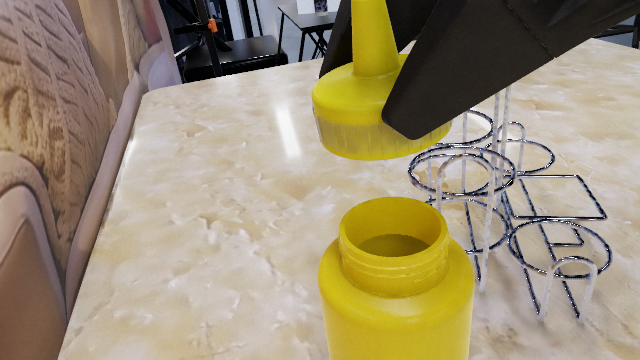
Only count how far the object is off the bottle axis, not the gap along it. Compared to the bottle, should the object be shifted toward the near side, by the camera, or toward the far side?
Toward the near side, 17.9 mm.
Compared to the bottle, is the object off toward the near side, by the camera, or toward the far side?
Toward the far side, 17.9 mm.
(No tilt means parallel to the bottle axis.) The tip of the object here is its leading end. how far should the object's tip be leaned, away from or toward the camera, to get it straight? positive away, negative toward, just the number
-3°
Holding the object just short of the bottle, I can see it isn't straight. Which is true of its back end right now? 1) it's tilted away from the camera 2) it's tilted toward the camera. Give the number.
2
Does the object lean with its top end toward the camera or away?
toward
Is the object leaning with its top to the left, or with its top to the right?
Top to the left
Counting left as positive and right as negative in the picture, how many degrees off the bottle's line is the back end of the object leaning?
5°
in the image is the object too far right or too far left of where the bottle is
too far left
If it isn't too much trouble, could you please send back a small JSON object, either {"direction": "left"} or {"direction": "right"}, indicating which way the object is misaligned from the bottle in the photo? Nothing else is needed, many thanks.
{"direction": "left"}
